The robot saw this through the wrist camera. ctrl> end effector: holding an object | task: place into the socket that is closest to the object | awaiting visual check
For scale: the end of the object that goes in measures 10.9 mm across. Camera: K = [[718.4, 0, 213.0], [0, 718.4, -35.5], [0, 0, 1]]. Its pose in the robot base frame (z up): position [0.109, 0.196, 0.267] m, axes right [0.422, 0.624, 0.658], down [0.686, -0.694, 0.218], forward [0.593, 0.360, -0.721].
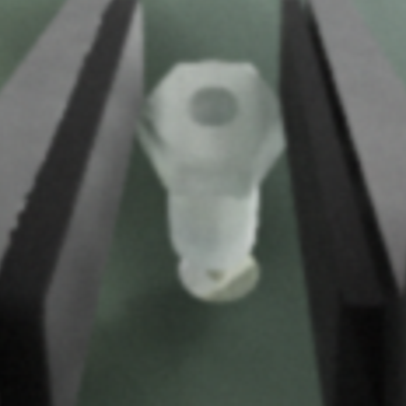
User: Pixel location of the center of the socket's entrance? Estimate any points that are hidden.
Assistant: [219, 268]
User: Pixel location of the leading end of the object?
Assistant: [213, 233]
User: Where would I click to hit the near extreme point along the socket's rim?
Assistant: [219, 302]
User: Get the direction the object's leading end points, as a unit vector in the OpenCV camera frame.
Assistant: [0.00, 0.78, 0.62]
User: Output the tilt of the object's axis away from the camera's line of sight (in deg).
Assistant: 31 degrees
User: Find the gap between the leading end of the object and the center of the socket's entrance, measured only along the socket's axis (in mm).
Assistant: 10.2 mm
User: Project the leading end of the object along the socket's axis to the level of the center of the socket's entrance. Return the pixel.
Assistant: [212, 290]
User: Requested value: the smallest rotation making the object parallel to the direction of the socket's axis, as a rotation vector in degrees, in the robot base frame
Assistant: [-6, -9, -9]
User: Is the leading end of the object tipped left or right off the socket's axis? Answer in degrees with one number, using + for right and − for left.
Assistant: 0
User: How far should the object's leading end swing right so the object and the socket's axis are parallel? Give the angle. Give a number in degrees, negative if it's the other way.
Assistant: 0
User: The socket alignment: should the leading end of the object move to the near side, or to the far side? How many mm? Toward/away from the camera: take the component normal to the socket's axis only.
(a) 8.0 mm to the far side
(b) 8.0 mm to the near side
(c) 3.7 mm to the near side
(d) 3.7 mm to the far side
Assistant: d
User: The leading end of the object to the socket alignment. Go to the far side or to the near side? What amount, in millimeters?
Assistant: Far side, 3.7 mm
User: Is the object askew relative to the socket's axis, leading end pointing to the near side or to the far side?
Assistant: Far side
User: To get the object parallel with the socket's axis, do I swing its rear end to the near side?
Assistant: No
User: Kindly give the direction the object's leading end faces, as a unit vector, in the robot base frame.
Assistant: [0.91, -0.32, -0.28]
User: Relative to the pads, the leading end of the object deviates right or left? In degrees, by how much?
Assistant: 0 degrees
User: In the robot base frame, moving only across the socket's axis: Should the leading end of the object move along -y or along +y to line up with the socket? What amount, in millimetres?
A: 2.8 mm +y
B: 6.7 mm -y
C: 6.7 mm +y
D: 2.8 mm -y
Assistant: A
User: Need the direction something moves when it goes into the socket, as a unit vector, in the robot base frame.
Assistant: [0.87, -0.49, -0.10]
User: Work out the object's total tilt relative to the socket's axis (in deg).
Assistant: 14 degrees
